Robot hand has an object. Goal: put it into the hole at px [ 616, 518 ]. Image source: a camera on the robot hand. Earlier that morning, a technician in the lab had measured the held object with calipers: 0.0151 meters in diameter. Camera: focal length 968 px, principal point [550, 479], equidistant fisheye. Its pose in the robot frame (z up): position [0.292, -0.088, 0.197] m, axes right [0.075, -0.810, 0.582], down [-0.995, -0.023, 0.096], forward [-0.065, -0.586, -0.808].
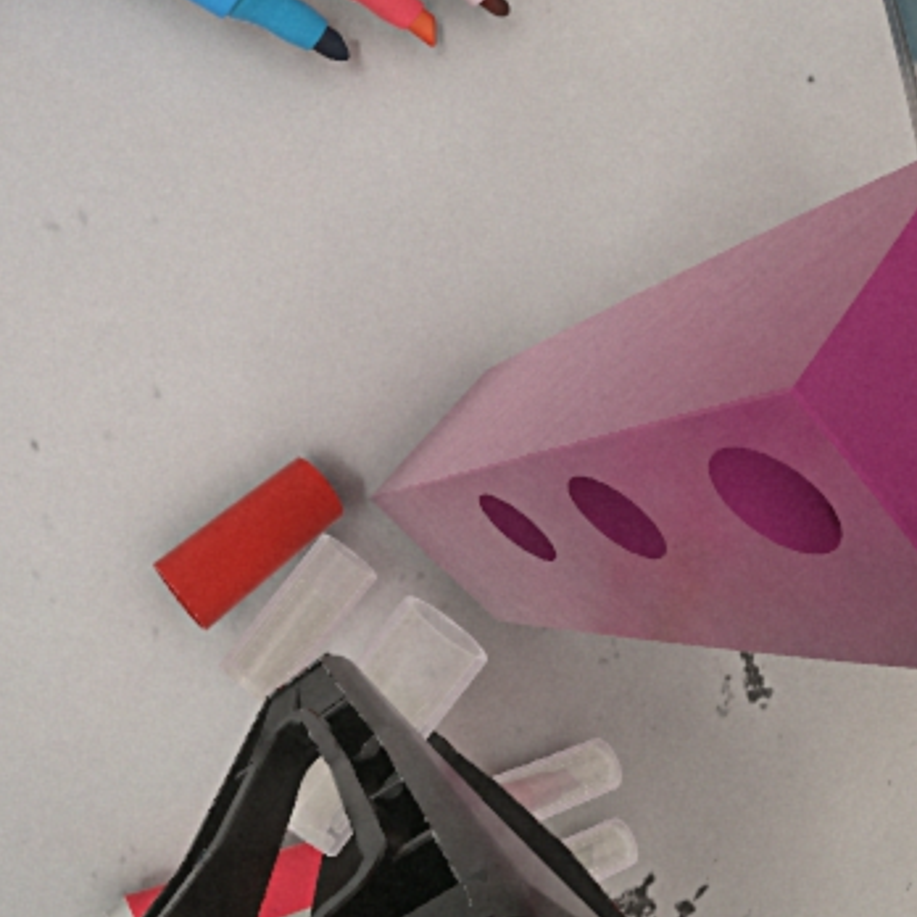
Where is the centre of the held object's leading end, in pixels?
[446, 628]
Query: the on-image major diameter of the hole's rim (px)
121 px
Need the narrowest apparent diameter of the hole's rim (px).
44 px
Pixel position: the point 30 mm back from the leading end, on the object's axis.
[319, 790]
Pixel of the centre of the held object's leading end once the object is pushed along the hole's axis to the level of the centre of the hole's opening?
[543, 512]
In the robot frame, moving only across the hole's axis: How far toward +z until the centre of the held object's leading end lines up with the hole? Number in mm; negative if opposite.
19.4
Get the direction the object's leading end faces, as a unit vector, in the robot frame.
[0.75, -0.66, -0.03]
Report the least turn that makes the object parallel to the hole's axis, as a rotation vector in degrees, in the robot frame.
[-1, -1, -1]
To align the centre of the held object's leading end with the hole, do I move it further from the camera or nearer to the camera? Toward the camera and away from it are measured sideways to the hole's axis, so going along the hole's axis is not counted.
Nearer
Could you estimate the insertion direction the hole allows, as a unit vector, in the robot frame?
[0.74, -0.68, 0.00]
